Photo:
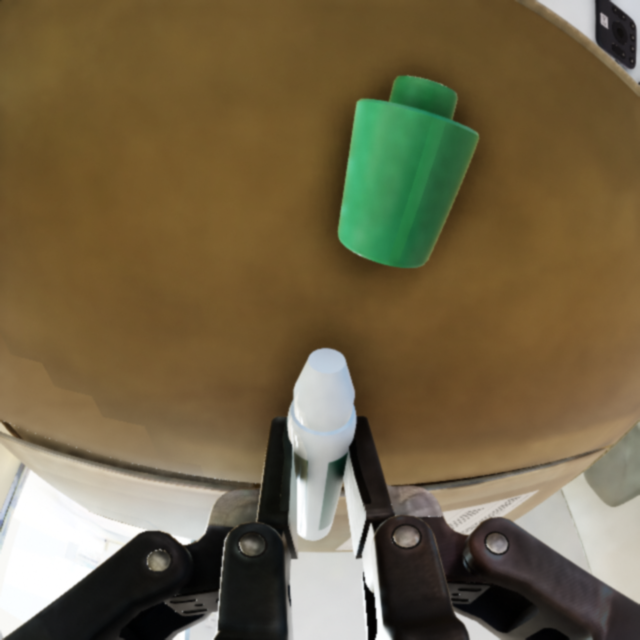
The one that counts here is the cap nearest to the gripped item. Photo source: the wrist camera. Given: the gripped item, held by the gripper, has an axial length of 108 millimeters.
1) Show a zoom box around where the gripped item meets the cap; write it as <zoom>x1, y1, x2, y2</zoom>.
<zoom>220, 230, 570, 580</zoom>
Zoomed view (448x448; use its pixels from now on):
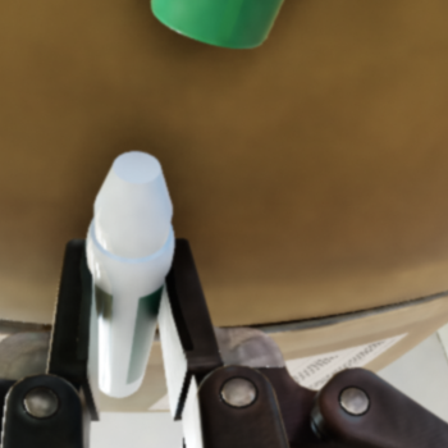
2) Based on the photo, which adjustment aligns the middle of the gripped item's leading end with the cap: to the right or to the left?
Right
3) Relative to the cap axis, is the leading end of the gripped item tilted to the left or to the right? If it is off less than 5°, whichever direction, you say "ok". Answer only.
Left
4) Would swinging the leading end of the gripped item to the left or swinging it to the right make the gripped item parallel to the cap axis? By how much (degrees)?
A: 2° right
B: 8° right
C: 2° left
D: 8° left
B
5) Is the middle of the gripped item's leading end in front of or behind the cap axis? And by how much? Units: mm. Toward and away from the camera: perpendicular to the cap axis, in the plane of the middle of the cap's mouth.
2.3 mm in front
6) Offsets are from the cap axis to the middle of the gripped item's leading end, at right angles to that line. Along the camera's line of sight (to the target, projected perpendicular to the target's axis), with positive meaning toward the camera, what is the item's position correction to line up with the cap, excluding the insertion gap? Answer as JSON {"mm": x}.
{"mm": -2.3}
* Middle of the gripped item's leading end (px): [136, 166]
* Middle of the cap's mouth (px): [208, 19]
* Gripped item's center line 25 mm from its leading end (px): [129, 254]
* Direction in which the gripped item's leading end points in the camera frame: [0.05, -0.82, -0.57]
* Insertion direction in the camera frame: [0.18, -0.79, -0.59]
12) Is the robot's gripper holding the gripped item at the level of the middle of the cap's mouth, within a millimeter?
No
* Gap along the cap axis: 27.1 mm
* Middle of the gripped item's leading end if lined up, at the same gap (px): [162, 165]
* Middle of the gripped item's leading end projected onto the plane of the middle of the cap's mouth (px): [177, 17]
